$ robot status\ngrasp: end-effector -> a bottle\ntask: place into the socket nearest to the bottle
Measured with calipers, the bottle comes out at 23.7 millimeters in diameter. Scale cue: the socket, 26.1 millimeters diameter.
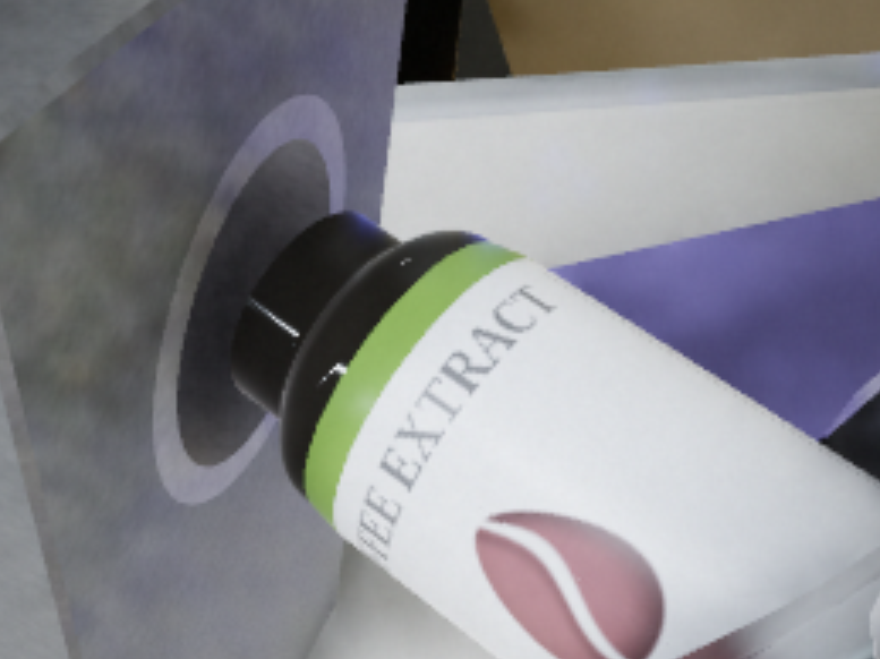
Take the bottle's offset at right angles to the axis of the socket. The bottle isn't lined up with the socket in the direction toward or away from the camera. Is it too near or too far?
Too near

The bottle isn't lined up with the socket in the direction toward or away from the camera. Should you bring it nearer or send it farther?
Farther

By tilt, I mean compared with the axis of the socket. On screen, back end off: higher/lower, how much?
Lower, 15°

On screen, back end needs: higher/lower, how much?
Higher, 15°

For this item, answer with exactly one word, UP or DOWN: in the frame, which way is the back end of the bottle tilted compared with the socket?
DOWN

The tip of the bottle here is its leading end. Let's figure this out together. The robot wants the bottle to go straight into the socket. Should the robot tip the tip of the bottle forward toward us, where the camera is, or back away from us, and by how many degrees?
Forward toward us, 11 degrees.

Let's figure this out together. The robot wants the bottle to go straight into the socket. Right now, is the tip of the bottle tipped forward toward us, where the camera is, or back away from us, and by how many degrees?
Back away from us, 11 degrees.

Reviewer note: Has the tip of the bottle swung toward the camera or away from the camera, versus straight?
The tip has swung 11° away from the camera.

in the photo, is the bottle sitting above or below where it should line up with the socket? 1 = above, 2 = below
1

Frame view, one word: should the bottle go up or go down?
down

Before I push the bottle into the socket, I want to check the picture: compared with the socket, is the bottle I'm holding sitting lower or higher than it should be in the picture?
higher
